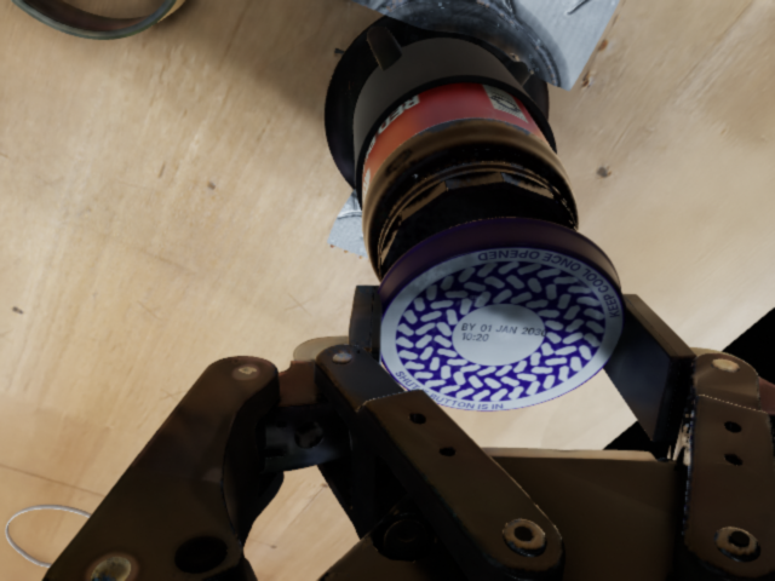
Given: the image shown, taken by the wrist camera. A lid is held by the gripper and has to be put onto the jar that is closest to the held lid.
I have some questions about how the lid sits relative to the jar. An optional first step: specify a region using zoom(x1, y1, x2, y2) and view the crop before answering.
zoom(330, 100, 680, 450)
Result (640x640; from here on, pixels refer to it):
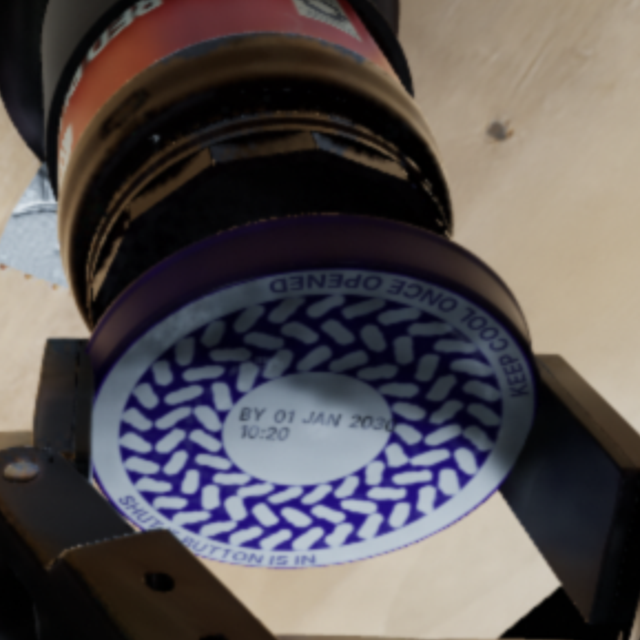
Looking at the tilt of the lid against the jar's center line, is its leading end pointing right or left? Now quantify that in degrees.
5 degrees right
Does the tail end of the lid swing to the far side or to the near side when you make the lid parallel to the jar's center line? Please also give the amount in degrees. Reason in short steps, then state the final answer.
If it were straight, the lid would be seen about 39° from end-on
It's seen about 47° from end-on
Its tail end leans 47 - 39 = 8° to the far side, so its leading end points to the near side
Final answer: 8 degrees to the near side
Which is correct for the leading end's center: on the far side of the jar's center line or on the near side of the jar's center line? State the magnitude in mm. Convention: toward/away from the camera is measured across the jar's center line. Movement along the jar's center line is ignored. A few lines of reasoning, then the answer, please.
Leading end at (299, 390), jar at (277, 317)
Gap along the axis ≈ 18.3 mm
Pushed straight on, it lands at (280, 322)
Its miss has a component of 5.0 px to the far side
Scale that way ≈ 5.08 px/mm
Offset = 5.0 / 5.08 = 1.0 mm
Final answer: 1.0 mm to the far side
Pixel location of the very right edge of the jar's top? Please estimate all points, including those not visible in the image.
(461, 265)
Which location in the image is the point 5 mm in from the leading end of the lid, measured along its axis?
(303, 414)
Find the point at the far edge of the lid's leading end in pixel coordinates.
(339, 520)
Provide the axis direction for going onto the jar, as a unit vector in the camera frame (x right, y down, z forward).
[-0.03, -0.57, 0.82]
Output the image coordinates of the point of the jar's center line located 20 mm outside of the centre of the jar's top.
(298, 392)
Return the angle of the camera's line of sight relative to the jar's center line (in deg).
35
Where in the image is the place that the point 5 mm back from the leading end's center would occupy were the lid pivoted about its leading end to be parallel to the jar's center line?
(305, 410)
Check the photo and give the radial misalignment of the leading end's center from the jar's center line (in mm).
1.0
